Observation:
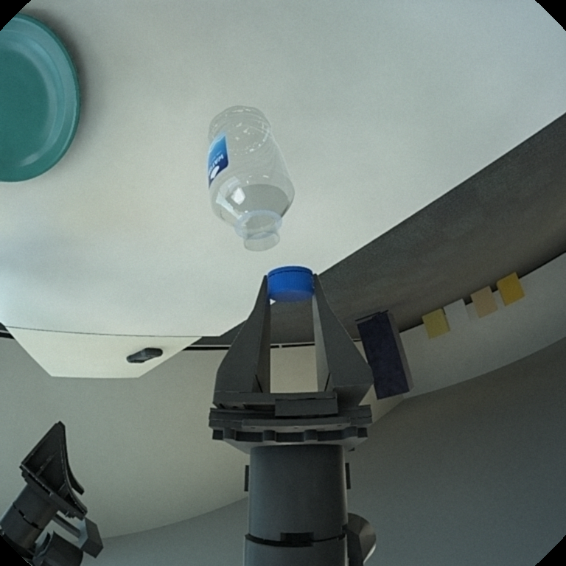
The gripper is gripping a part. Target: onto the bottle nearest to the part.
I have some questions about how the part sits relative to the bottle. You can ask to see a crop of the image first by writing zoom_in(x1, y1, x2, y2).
zoom_in(250, 210, 380, 340)
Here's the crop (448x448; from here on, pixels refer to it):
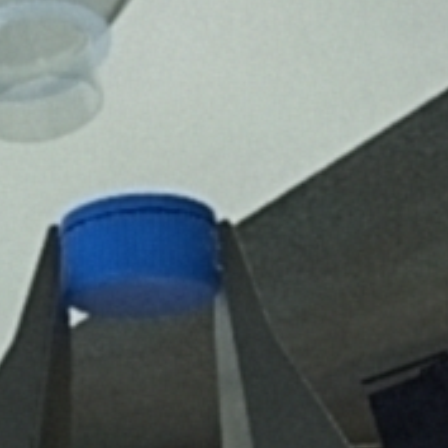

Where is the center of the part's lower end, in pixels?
(137, 222)

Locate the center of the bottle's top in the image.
(41, 109)

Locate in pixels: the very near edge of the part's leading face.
(133, 192)

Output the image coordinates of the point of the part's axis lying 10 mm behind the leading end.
(141, 273)

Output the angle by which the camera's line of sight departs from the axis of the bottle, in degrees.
58 degrees

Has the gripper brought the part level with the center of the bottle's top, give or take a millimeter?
No

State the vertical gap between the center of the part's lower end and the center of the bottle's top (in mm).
19.9 mm

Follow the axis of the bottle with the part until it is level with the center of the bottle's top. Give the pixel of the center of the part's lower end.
(115, 134)

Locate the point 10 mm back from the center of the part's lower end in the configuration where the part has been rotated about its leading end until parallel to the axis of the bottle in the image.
(149, 270)

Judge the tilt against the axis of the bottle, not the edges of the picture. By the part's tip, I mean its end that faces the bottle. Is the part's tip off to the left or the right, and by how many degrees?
The right, 10°

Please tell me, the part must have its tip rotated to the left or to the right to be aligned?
To the left.

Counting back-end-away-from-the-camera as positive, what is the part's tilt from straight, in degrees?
3 degrees

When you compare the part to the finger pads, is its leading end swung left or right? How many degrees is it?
Left, 2 degrees

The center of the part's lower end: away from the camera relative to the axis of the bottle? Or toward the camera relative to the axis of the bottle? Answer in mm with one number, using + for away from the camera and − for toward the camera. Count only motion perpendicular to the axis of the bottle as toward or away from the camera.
15.4

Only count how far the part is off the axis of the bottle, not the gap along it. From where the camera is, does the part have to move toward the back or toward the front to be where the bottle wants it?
front
